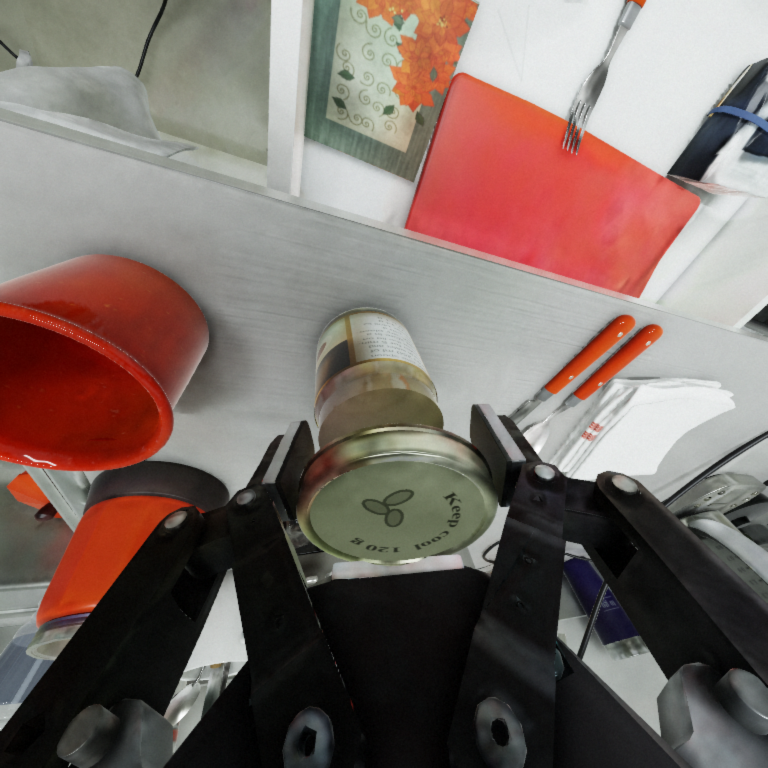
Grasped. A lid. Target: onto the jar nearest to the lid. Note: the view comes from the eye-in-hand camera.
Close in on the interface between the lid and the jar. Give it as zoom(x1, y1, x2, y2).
zoom(160, 240, 500, 580)
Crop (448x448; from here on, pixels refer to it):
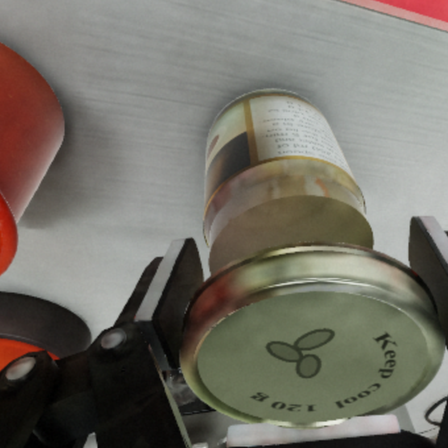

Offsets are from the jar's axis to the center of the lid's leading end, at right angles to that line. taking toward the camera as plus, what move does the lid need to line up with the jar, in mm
-11.8 mm

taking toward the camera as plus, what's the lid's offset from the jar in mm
+11.8 mm

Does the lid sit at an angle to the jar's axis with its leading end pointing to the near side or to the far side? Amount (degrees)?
Far side, 6 deg

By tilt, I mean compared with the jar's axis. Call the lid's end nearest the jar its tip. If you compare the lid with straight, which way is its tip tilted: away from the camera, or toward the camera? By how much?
Away from the camera, 6 degrees

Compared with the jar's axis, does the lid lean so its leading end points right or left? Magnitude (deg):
Right, 7 deg

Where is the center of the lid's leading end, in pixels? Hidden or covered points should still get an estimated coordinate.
[310, 334]

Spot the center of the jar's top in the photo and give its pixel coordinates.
[293, 259]

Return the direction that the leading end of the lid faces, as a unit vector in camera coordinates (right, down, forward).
[-0.03, -0.55, 0.83]

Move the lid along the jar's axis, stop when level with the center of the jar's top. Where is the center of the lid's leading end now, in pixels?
[290, 239]
